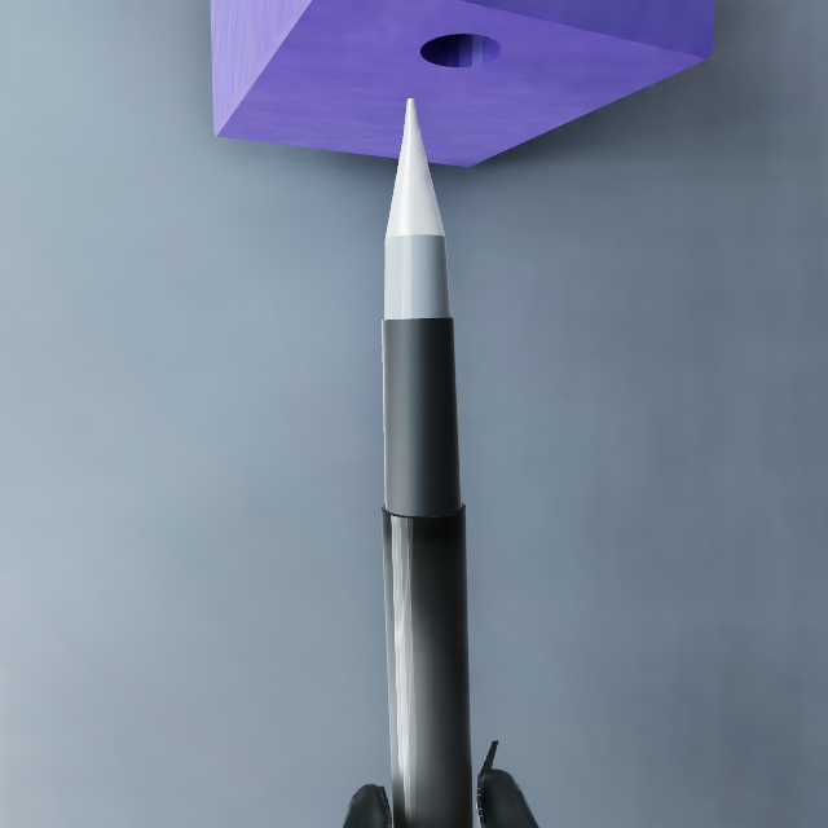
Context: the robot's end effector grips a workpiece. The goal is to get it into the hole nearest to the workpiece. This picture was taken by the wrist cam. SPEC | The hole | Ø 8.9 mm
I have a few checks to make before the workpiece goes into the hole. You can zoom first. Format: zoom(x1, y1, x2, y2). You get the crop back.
zoom(140, 0, 630, 490)
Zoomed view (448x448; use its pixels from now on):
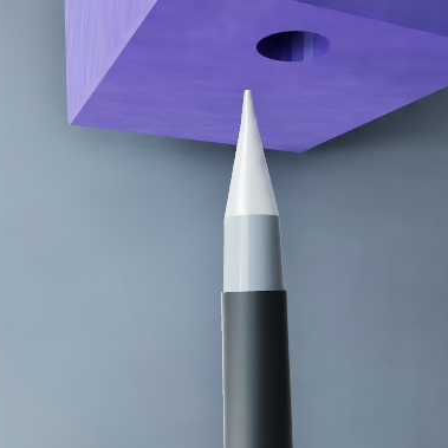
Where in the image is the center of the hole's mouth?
(293, 47)
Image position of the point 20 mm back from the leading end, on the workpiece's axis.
(253, 259)
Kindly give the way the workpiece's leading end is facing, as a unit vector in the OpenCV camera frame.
[-0.03, -0.99, -0.12]
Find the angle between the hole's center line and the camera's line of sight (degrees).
69
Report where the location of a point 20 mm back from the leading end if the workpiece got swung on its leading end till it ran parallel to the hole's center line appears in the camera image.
(248, 258)
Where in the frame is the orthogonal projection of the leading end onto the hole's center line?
(293, 90)
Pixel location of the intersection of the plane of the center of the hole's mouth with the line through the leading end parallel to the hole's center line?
(247, 47)
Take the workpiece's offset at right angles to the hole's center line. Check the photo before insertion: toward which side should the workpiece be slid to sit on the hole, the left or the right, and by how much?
The right, 5 mm
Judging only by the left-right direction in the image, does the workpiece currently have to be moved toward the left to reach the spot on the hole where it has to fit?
No
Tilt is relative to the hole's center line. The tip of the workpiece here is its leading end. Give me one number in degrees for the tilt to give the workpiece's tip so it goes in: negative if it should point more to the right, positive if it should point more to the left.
-2°
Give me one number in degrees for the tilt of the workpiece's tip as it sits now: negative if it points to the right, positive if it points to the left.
+2°
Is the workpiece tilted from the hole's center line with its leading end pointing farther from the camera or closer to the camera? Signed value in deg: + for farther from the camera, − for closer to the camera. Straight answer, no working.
-1
